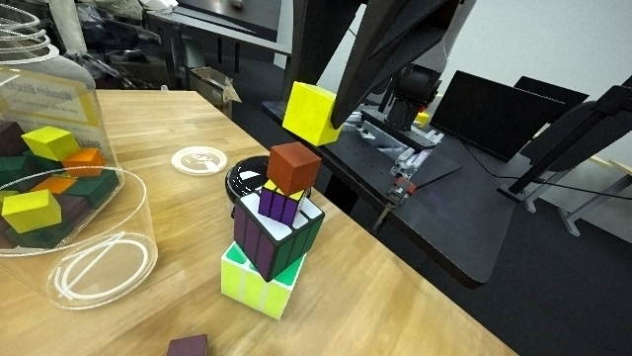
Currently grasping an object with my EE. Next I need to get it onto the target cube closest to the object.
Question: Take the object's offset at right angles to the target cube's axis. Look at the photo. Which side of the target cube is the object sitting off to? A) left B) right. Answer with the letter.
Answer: B
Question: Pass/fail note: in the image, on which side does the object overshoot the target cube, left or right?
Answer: Right
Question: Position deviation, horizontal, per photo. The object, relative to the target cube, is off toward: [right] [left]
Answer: Right
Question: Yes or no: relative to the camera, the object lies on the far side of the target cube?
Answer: No
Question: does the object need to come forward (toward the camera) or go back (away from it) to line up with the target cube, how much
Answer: back, 5 mm
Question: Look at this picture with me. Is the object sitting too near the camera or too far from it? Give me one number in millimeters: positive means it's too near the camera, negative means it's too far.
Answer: +5 mm
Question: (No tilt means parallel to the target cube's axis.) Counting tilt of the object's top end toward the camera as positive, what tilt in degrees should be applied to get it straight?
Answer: 6°
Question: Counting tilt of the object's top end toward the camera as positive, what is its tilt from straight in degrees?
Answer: -6°
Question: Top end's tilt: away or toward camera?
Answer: away
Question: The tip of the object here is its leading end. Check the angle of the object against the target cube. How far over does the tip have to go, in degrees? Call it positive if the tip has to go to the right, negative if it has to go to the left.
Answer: +4°
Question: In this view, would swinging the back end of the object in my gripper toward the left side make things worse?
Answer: No
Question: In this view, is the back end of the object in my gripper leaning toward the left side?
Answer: No
